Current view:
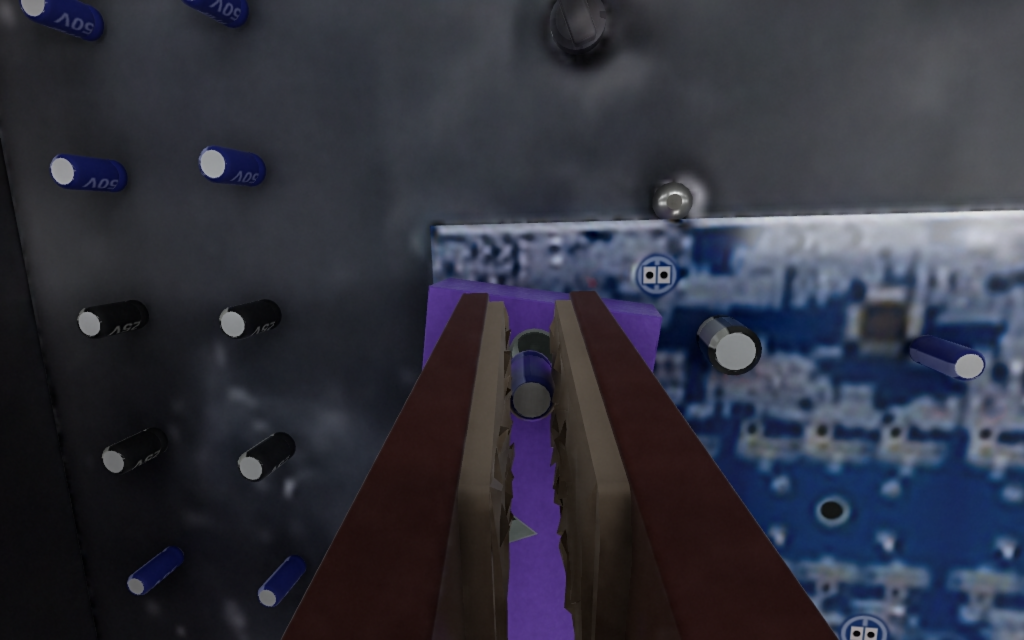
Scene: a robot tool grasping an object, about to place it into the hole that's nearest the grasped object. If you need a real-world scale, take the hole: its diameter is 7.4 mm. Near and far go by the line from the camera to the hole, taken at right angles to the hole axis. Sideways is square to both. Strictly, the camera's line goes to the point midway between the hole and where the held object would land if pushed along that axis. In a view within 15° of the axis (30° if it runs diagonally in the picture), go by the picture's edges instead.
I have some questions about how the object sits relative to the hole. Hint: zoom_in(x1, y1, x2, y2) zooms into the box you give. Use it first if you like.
zoom_in(480, 290, 590, 400)
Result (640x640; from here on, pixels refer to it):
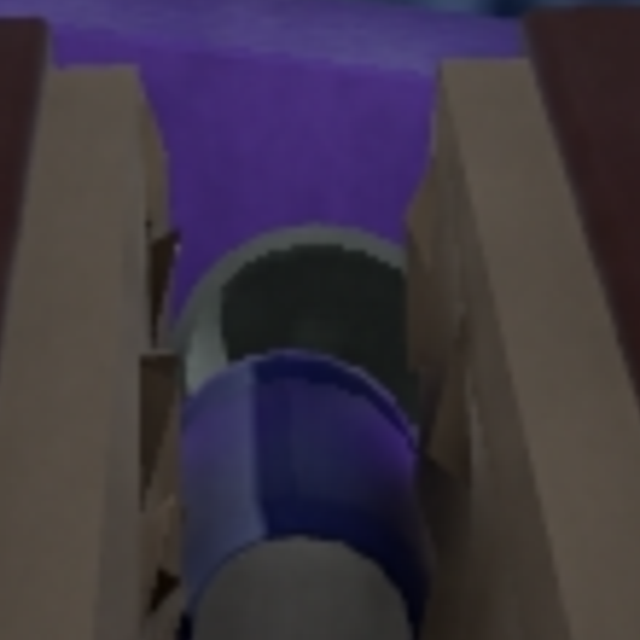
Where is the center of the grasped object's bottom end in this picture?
(289, 465)
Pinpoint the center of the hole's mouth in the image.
(321, 377)
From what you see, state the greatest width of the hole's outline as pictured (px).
274
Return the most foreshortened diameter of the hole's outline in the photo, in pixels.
260
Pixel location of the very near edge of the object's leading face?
(337, 351)
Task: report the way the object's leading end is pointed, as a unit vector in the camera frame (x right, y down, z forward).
[0.01, -0.25, 0.97]
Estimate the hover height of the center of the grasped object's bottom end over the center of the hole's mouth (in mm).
8.7
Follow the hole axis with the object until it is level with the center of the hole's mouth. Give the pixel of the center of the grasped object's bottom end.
(326, 378)
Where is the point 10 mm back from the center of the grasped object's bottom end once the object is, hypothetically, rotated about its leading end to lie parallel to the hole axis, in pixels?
(235, 594)
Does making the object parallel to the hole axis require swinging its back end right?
No
